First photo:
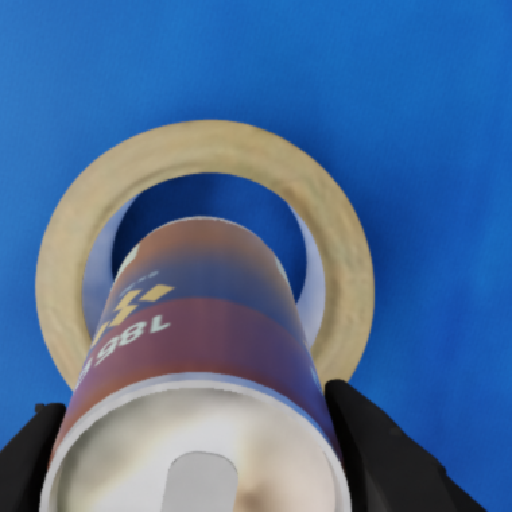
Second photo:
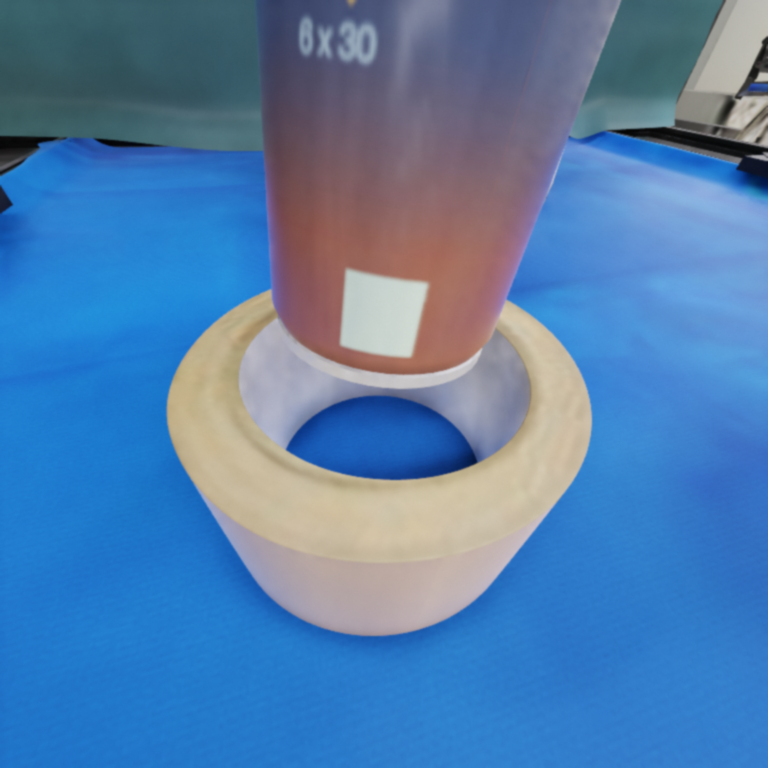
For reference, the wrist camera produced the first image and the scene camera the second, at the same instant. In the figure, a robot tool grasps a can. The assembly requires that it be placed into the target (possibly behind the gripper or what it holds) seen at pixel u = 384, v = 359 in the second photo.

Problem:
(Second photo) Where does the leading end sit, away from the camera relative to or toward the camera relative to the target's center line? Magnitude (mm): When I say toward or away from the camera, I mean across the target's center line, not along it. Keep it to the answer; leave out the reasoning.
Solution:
Toward, 0.4 mm

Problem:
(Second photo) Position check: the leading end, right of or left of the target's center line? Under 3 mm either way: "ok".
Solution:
ok

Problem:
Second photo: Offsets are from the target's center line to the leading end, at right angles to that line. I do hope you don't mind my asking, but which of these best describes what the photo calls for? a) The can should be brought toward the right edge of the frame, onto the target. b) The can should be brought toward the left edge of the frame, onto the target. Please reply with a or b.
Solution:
a

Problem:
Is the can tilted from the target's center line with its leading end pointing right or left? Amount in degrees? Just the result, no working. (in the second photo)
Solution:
Left, 6.3°

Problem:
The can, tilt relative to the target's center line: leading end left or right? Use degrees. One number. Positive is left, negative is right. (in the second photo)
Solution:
6.3

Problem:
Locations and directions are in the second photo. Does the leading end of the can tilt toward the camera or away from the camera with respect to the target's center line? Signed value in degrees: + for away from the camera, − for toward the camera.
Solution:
-5.5

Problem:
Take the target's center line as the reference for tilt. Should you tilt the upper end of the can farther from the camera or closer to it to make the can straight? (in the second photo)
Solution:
closer
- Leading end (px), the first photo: (202, 297)
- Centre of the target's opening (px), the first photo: (203, 292)
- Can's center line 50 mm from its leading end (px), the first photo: (200, 373)
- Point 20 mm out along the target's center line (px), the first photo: (200, 307)
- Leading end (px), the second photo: (382, 324)
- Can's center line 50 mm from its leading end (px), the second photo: (424, 55)
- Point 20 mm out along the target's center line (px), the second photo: (387, 293)
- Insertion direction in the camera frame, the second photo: [-0.03, 0.72, 0.69]
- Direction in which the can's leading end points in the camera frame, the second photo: [-0.14, 0.78, 0.61]
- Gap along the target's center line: 11.5 mm
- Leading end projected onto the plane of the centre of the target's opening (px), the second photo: (381, 359)
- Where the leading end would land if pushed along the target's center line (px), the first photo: (203, 289)
